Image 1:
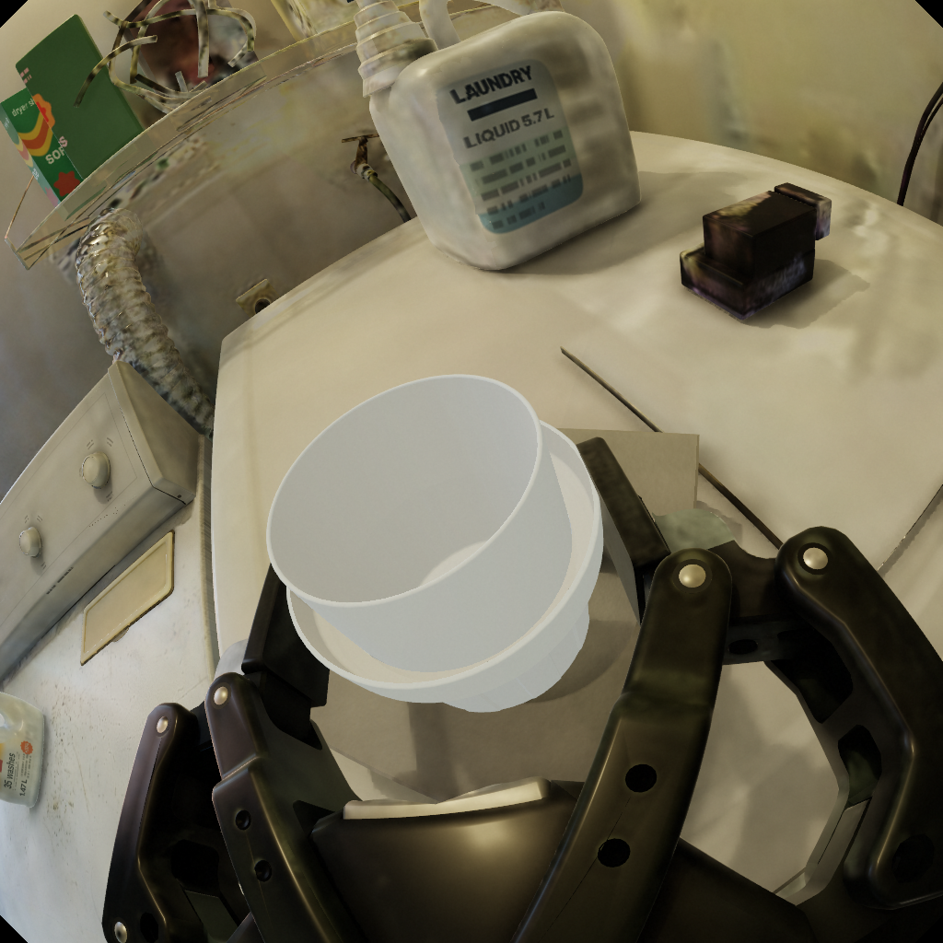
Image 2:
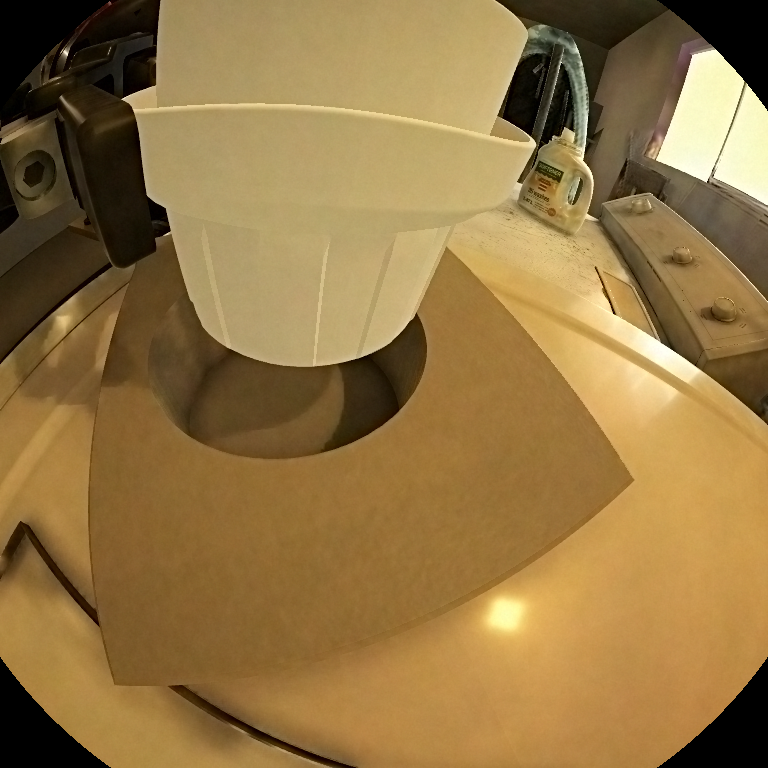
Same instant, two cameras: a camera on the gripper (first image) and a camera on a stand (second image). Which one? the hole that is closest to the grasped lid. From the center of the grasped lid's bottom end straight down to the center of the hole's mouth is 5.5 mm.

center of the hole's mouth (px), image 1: x=529, y=593
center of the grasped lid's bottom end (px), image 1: x=491, y=617
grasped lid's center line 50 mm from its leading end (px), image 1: x=421, y=515
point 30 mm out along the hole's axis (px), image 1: x=501, y=551
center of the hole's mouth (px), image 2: x=284, y=325
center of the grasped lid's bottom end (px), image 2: x=305, y=276
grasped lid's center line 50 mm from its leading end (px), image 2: x=332, y=68
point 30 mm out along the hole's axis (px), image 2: x=279, y=202
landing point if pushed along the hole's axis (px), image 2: x=305, y=293
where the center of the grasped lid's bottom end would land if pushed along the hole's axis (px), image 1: x=496, y=623
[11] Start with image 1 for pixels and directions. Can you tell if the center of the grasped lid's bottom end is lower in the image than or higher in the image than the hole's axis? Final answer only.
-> lower
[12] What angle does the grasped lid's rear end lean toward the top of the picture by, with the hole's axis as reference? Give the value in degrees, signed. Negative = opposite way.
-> 7
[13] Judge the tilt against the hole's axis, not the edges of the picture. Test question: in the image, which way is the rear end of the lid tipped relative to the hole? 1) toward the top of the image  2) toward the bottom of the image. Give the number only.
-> 1
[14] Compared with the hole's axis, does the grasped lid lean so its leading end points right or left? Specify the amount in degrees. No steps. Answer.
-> left, 1 deg
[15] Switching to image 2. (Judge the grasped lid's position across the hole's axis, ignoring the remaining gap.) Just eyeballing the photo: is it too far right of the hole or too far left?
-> It's too far right.
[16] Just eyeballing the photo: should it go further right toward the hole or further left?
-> It should go further left.
